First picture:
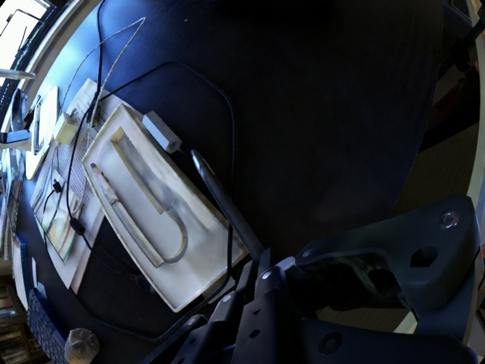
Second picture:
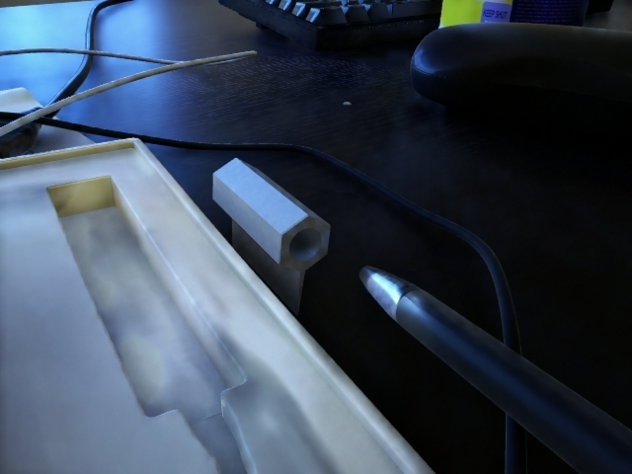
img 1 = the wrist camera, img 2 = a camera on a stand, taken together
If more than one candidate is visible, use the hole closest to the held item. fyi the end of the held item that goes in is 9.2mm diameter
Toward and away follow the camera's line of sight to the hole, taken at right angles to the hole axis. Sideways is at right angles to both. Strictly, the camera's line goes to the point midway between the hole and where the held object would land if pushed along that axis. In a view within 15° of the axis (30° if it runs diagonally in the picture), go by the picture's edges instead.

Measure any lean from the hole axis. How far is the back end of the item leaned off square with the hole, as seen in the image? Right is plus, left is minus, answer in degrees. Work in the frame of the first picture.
-10°
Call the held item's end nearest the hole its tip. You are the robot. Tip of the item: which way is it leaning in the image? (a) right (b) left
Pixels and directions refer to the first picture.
a
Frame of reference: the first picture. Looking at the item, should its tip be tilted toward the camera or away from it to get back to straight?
toward
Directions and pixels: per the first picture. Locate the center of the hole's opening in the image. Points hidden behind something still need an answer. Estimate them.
[174, 145]
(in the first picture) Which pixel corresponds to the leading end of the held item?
[193, 151]
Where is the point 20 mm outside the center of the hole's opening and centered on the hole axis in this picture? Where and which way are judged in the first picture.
[188, 161]
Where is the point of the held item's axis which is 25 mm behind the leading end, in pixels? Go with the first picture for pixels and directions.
[206, 173]
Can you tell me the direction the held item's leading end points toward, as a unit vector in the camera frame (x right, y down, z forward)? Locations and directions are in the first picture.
[-0.53, -0.74, 0.41]
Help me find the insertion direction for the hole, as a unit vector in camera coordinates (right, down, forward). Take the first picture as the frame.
[-0.69, -0.68, 0.25]
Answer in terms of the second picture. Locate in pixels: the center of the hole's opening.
[305, 245]
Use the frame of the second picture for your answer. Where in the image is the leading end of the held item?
[366, 273]
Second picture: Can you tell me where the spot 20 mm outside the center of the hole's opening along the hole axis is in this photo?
[348, 282]
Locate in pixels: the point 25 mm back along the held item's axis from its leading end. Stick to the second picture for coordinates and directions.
[422, 315]
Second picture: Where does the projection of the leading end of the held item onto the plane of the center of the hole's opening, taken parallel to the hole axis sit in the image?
[331, 244]
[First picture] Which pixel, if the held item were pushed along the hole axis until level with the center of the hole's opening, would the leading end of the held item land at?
[181, 139]
